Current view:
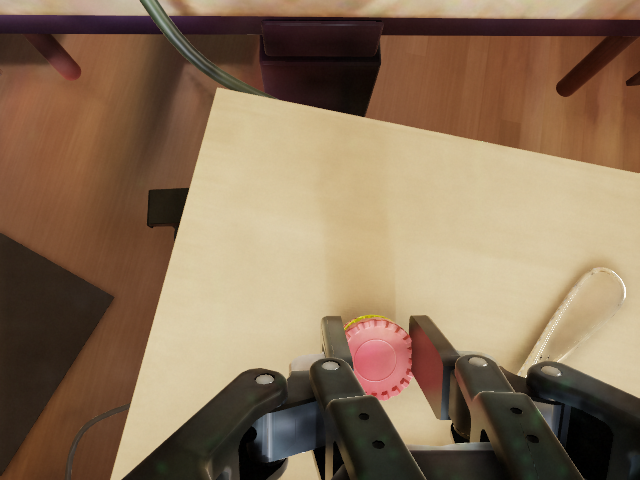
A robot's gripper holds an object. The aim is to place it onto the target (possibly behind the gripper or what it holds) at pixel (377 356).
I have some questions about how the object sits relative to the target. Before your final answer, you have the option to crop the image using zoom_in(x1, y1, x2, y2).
zoom_in(300, 250, 460, 410)
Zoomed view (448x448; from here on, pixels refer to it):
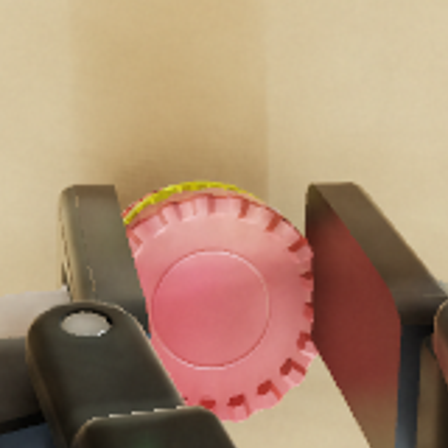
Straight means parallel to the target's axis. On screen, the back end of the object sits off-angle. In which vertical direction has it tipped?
Down
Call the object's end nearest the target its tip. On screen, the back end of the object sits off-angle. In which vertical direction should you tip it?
Up
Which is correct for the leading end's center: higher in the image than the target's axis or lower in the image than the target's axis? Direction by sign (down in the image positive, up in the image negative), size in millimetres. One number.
-0.5
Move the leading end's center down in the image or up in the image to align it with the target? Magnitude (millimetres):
0.5 mm down
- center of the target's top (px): (216, 299)
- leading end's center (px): (206, 299)
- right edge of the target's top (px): (324, 298)
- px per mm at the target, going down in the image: 7.1
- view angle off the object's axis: 21°
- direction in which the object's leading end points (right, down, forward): [-0.06, -0.06, 1.00]
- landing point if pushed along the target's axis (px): (197, 295)
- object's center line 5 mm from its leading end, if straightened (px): (212, 301)
